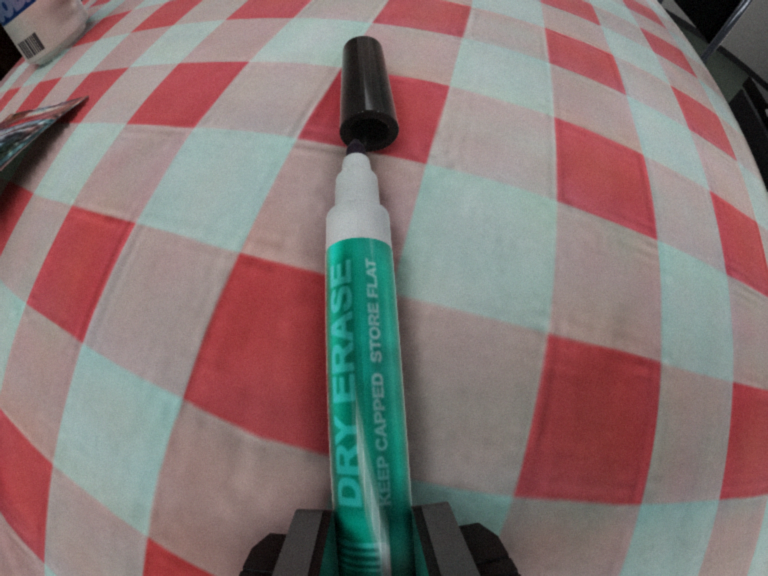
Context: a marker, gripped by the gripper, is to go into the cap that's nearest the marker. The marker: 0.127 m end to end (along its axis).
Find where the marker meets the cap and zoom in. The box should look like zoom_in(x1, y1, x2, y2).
zoom_in(300, 80, 450, 230)
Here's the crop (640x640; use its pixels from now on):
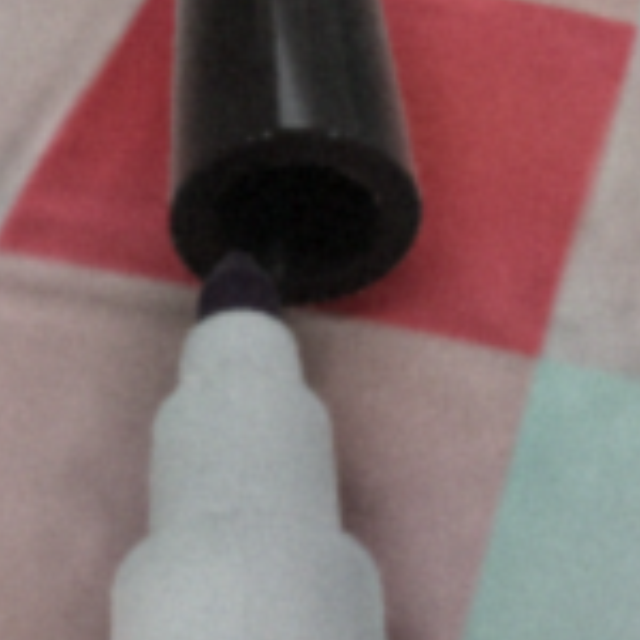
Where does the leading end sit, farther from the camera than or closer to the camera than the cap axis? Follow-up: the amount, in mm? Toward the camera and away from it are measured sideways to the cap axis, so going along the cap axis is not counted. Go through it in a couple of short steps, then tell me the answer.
Leading end at [237, 256], cap at [296, 226]
Gap along the axis ≈ 1.0 mm
Pushed straight in, it lands at [236, 246]
Its miss has a component of 16.5 px farther from the camera
Scale that way ≈ 10.57 px/mm
Offset = 16.5 / 10.57 = 1.6 mm
=> 1.6 mm farther
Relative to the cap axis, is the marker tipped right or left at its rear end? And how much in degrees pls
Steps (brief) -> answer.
Leading end at [237, 256]
20 mm back along its center line: [243, 495]
If it were straight, that would be at [249, 504]
The difference has a component of 5.4 px left
At about 17.45 px/mm, that's 5.4 / 17.45 = 0.3 mm
Its rear end leans asin(0.3 / 20) = 1° that way, so its leading end points right
=> 1° left
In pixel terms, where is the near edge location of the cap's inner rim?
[293, 164]
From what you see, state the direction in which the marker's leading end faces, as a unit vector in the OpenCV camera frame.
[-0.06, -0.92, 0.38]
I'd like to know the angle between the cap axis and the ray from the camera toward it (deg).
45
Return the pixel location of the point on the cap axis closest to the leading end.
[296, 236]
